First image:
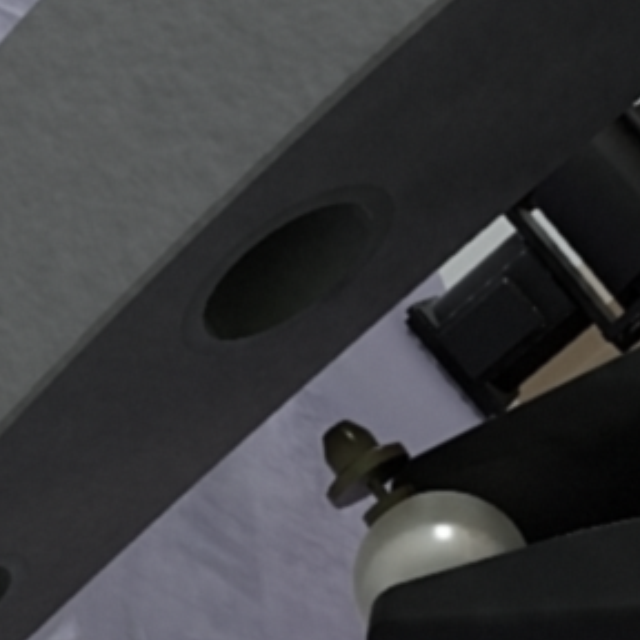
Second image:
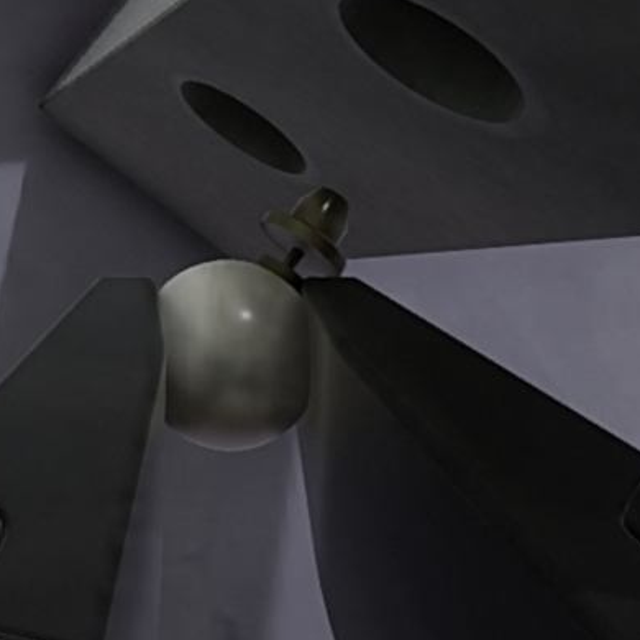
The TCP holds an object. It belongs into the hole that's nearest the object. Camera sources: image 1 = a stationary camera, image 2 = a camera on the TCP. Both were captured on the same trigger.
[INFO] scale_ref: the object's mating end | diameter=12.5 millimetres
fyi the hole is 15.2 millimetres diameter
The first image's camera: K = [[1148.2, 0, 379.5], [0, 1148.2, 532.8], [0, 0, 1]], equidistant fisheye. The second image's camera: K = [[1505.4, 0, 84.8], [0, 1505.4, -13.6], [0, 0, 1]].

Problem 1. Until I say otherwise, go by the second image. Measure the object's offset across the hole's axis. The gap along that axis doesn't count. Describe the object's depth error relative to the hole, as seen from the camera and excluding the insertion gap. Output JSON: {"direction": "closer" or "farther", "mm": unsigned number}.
{"direction": "farther", "mm": 4.7}
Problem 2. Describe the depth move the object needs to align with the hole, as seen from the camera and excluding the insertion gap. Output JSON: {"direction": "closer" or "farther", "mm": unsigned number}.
{"direction": "closer", "mm": 4.7}
